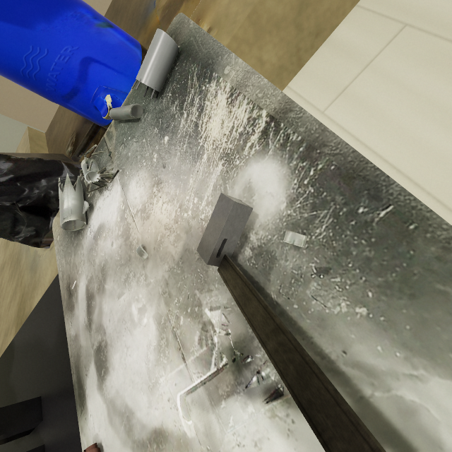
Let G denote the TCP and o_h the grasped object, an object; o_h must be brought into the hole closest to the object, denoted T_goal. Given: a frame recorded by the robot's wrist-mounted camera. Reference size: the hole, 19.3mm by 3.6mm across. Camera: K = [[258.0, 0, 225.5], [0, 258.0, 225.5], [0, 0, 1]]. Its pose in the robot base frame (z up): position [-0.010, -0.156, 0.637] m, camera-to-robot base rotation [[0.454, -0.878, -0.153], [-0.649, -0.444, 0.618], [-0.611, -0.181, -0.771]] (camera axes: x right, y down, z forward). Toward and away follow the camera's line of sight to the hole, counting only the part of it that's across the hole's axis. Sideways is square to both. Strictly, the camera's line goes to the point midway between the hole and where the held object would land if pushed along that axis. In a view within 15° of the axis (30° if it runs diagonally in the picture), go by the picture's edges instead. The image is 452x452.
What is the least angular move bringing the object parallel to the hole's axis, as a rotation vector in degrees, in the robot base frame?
[2, 1, 2]

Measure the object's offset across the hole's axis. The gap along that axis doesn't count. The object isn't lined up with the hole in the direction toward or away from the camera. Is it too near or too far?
Too far

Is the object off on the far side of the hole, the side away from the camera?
Yes

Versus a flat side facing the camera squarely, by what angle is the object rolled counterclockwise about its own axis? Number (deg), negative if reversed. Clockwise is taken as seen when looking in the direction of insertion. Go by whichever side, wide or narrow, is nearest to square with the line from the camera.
35

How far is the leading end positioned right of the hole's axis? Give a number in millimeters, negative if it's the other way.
-8.0

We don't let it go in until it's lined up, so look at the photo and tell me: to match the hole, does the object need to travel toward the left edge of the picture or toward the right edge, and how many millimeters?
Toward the right edge, 8.0 mm

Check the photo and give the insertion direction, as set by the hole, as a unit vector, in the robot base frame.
[0.00, 0.95, -0.32]

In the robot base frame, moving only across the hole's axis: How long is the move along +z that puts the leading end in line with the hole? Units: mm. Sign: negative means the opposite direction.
5.6

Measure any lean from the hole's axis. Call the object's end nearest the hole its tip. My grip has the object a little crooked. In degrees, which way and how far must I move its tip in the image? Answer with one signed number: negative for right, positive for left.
3°

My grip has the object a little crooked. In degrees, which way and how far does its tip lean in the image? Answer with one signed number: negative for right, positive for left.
-3°
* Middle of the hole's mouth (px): [221, 248]
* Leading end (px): [221, 262]
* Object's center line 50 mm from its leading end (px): [245, 297]
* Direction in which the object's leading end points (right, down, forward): [-0.36, -0.39, 0.85]
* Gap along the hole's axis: 2.4 mm
